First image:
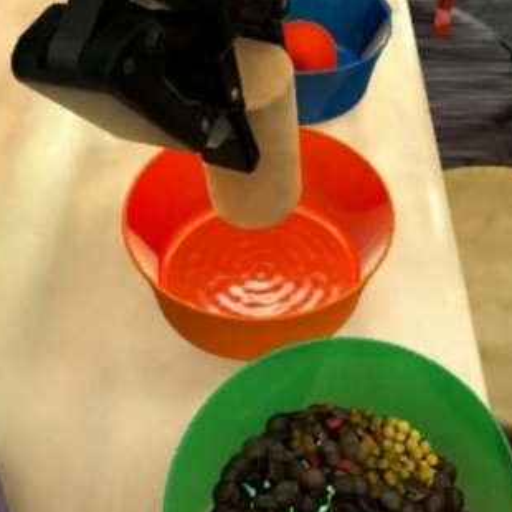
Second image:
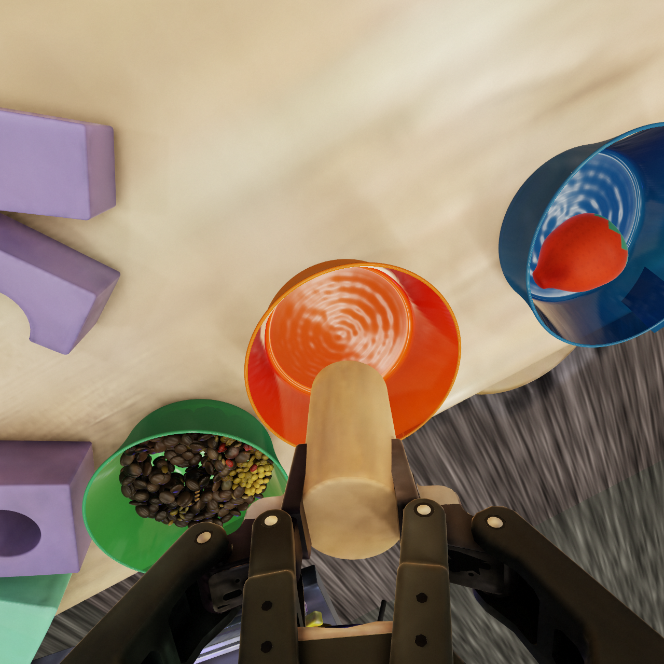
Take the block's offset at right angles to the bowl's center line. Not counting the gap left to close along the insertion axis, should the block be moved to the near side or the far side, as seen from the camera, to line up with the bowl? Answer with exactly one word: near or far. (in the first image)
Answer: far
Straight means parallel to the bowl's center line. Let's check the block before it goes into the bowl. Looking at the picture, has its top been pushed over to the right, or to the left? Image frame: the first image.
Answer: Left
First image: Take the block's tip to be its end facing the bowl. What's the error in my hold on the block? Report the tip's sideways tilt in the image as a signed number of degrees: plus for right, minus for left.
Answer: 6°
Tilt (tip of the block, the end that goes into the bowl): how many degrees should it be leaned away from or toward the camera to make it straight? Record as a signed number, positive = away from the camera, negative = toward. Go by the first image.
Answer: -11°
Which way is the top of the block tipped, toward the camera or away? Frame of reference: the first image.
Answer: toward
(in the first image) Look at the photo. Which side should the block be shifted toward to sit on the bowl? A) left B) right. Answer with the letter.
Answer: B
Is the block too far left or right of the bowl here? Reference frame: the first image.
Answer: left
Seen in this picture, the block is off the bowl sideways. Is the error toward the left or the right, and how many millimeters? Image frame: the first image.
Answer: Toward the left, 3 mm
